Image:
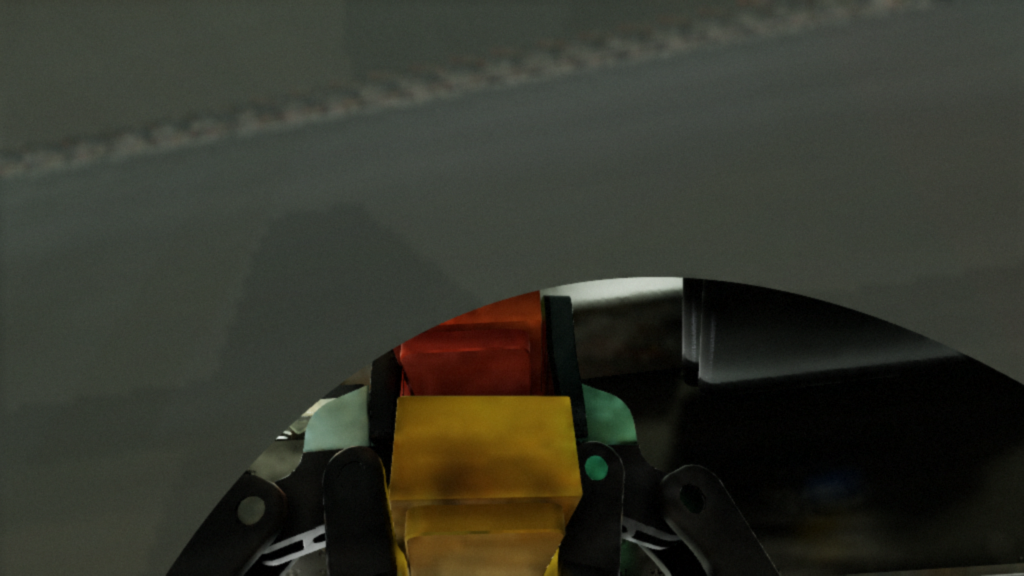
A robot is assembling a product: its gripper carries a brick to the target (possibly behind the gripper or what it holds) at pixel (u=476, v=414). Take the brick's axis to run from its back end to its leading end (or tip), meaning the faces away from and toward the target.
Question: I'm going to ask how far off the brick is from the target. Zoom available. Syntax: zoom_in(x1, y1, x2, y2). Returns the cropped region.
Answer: zoom_in(330, 206, 700, 576)
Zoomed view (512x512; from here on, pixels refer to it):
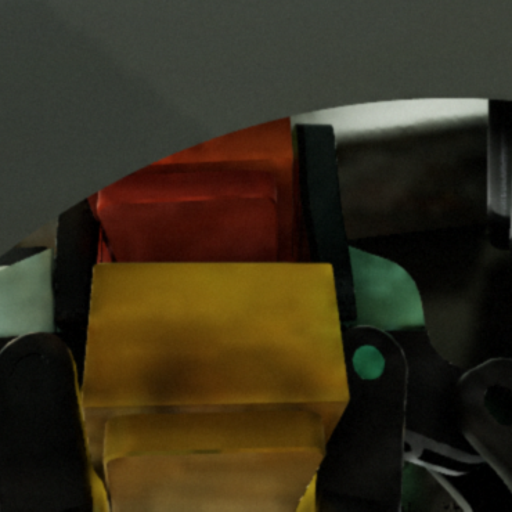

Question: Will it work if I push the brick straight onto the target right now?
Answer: No. Twist the brick 8° anticlockwise, as seen from its back end. Then guide it straight on.

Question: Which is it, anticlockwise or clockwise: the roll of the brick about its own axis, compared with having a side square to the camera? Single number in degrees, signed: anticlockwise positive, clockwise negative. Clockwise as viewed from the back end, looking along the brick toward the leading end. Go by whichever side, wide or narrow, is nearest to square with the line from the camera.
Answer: -3
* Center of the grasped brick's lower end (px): (202, 358)
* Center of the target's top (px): (202, 289)
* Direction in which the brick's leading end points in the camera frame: [-0.06, -0.76, 0.64]
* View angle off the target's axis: 64°
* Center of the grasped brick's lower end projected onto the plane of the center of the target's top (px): (203, 290)
